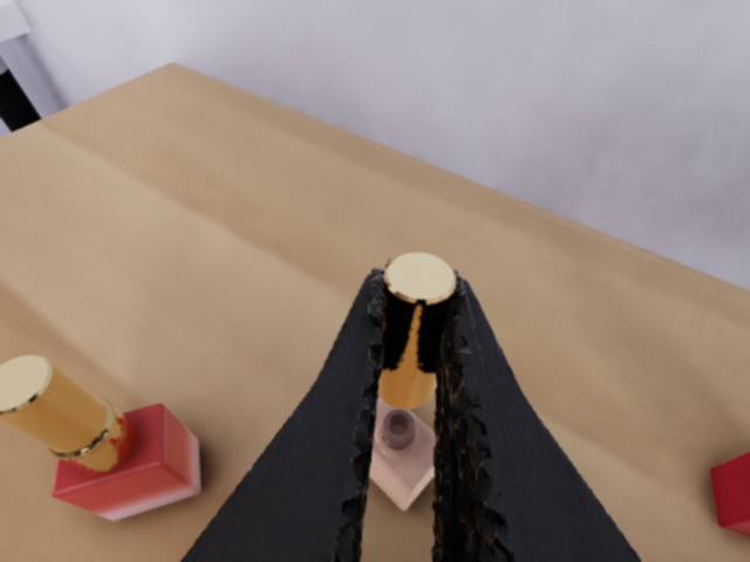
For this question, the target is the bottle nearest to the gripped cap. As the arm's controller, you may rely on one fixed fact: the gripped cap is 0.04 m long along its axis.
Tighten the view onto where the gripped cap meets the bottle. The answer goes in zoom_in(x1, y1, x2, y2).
zoom_in(280, 280, 510, 510)
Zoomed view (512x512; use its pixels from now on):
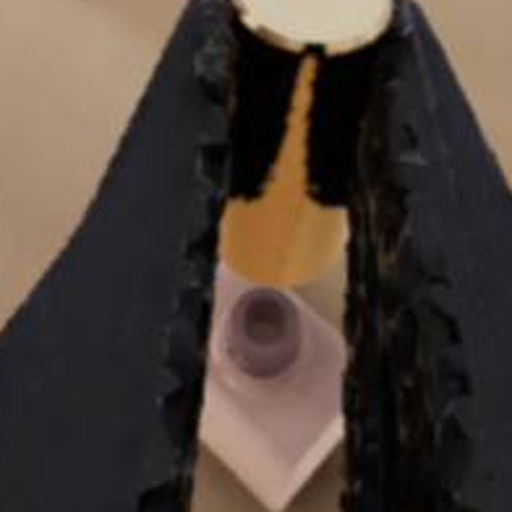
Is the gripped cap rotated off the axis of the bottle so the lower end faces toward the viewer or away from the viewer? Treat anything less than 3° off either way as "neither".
Toward
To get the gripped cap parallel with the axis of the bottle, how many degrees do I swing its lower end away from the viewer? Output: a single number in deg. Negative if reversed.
5
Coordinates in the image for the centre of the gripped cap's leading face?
(277, 224)
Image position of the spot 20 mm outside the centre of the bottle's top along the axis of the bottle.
(273, 263)
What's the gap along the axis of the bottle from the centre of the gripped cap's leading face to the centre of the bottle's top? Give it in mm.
29 mm
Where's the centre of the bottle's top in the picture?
(265, 321)
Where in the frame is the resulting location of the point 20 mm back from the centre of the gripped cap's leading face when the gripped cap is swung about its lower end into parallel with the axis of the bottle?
(289, 137)
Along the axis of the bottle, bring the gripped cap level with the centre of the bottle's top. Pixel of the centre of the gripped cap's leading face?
(264, 315)
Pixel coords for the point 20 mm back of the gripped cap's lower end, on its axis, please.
(292, 122)
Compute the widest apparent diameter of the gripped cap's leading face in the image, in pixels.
137
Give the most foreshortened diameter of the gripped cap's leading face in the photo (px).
118
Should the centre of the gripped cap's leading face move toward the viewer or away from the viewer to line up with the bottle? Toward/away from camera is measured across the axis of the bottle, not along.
Toward
